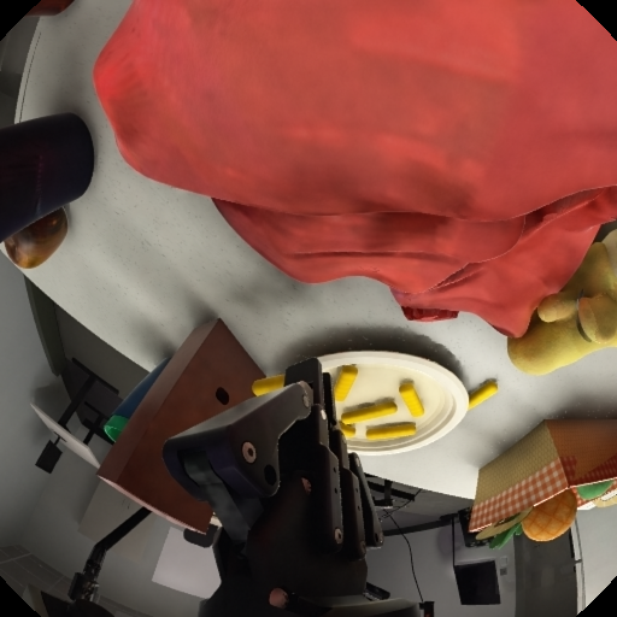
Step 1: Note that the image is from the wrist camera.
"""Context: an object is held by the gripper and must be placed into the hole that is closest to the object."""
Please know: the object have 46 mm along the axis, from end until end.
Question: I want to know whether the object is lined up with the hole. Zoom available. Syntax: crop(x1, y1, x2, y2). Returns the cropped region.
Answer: crop(180, 320, 310, 450)
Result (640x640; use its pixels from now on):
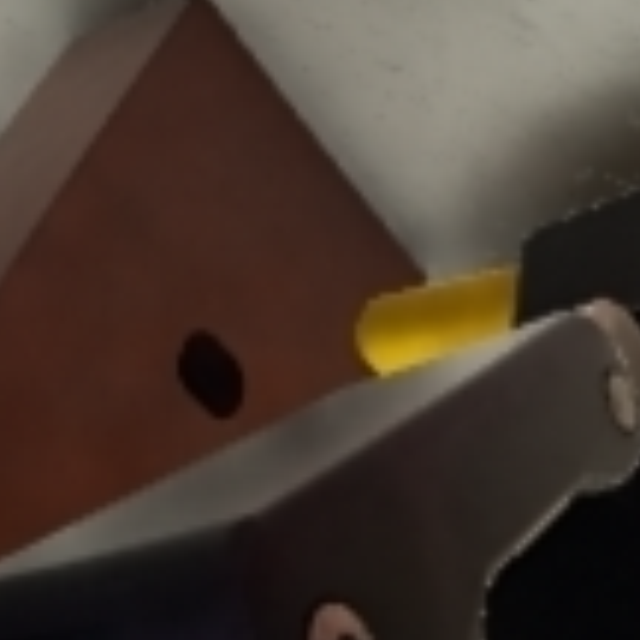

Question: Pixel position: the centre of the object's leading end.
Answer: (374, 345)

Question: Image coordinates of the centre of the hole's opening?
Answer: (212, 375)

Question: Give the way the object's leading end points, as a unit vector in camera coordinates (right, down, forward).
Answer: [-0.87, 0.31, 0.37]

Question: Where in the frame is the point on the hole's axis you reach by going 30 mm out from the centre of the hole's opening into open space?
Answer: (370, 348)

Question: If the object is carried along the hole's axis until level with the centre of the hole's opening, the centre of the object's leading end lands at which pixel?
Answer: (233, 369)

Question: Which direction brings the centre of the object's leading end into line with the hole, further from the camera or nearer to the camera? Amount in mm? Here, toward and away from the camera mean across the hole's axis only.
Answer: Nearer, 4.5 mm
